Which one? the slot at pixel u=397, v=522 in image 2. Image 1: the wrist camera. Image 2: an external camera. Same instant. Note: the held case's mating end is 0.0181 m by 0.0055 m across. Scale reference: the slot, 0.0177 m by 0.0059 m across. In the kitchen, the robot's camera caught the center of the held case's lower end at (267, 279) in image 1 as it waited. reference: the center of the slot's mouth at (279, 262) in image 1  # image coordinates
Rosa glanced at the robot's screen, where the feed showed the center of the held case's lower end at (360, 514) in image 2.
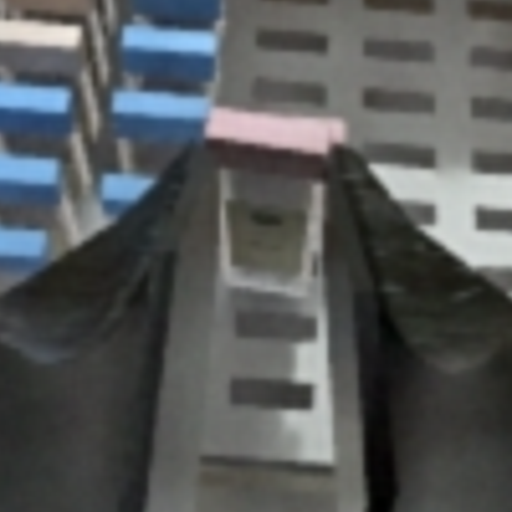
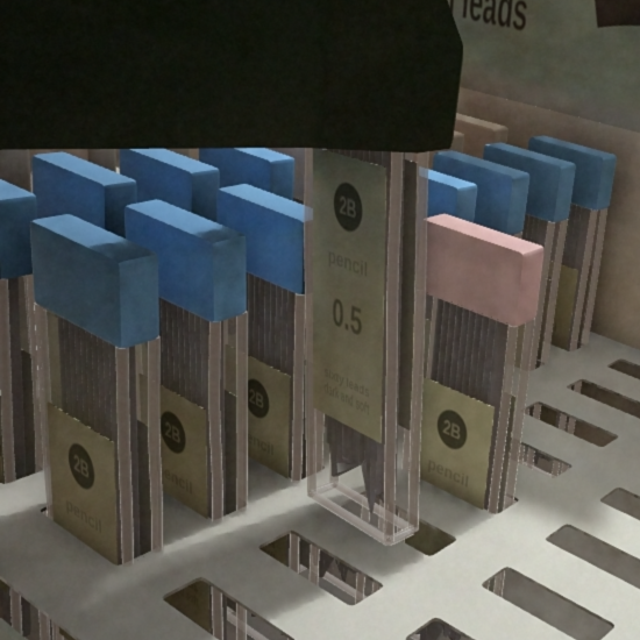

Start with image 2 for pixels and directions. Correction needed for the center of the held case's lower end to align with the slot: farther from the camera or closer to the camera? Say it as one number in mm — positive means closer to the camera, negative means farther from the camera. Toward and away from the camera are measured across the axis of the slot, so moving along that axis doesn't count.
-2

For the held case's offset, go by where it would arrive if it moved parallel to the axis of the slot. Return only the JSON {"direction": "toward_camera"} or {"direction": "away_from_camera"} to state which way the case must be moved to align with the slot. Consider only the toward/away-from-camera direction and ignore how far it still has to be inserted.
{"direction": "away_from_camera"}

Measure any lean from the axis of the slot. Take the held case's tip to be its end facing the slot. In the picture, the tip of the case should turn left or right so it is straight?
left

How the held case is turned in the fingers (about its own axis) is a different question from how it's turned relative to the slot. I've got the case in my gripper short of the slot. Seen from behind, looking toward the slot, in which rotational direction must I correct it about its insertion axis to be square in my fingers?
Counter-clockwise

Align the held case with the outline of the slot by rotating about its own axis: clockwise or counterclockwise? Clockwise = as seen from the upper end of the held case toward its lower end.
Counterclockwise

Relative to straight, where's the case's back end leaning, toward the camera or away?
It's leaning away from the camera.

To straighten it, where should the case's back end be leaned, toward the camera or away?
It should be leaned toward the camera.
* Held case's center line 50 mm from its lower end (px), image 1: (268, 190)
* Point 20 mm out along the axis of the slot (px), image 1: (287, 231)
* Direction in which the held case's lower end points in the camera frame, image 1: [-0.01, 0.43, 0.90]
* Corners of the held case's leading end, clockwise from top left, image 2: (304, 496), (336, 483), (420, 533), (388, 549)
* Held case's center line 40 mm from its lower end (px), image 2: (364, 232)
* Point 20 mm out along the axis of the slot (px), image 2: (407, 393)
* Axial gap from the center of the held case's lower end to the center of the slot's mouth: 2 mm
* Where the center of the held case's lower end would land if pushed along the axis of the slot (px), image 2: (359, 528)
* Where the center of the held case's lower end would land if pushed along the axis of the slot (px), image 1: (266, 282)
